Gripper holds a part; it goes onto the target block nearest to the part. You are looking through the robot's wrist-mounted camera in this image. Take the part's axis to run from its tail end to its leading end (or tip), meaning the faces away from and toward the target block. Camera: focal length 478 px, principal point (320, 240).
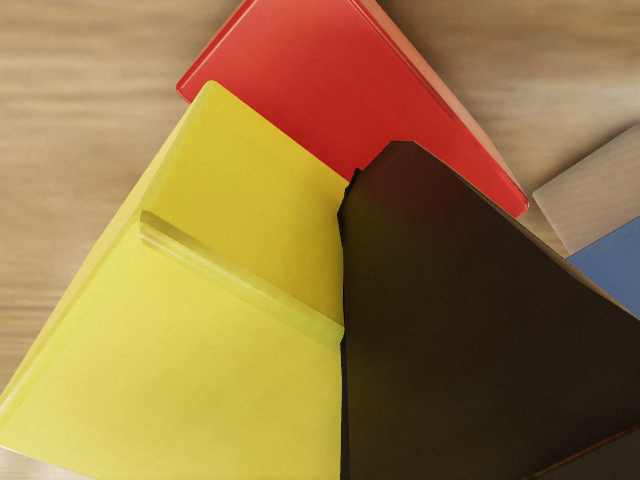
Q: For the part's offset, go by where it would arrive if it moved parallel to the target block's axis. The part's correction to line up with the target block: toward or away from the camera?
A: Toward
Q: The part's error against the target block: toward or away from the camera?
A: Away
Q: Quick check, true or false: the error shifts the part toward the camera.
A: False
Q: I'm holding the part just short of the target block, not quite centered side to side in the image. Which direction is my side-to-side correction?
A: Rightward.
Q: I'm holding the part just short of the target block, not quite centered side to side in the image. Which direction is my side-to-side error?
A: Leftward.
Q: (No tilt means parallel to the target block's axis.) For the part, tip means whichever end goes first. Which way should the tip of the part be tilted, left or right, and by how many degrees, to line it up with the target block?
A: Right, 1.5 degrees
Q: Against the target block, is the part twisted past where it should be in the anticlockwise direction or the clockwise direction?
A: anticlockwise
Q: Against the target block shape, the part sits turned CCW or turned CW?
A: CCW
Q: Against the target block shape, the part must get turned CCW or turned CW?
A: CW
